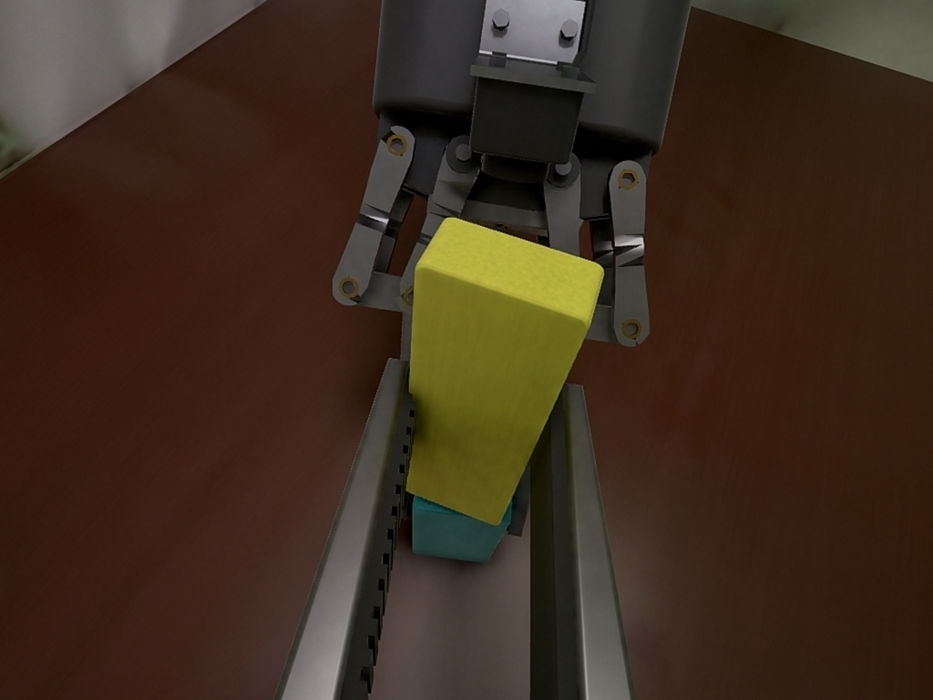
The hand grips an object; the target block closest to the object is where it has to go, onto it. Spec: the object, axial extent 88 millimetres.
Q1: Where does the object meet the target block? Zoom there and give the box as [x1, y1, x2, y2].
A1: [230, 210, 590, 570]
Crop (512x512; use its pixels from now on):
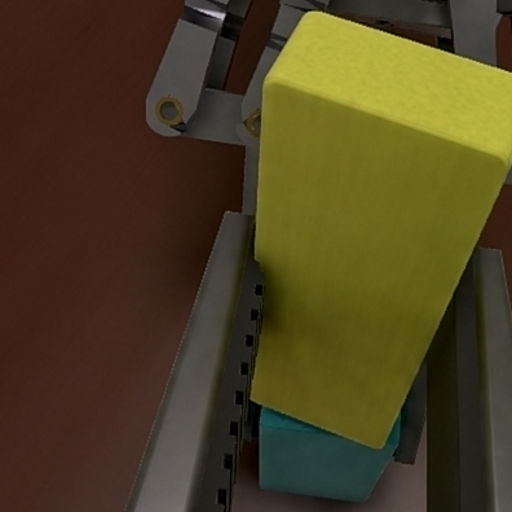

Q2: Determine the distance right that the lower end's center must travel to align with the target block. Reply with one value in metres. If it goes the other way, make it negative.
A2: 0.0019

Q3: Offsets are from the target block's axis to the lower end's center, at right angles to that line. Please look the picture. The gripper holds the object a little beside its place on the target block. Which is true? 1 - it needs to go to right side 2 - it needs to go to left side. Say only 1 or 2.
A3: 1

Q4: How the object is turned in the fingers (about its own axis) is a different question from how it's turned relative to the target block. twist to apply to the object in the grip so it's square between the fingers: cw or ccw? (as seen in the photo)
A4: ccw

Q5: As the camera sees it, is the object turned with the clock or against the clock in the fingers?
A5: with

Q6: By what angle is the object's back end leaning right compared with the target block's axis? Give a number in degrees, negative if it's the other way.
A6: 1

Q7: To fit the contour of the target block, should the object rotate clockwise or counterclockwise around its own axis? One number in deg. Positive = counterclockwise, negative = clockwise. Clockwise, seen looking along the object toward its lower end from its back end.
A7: 14

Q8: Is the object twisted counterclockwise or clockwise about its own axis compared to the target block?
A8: clockwise

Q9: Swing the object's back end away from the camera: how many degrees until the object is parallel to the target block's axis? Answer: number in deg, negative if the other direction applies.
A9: -6
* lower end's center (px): (324, 396)
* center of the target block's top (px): (333, 399)
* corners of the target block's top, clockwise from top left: (270, 356), (403, 374), (398, 444), (259, 426)
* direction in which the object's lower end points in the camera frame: [-0.11, 0.60, 0.79]
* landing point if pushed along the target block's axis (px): (323, 399)
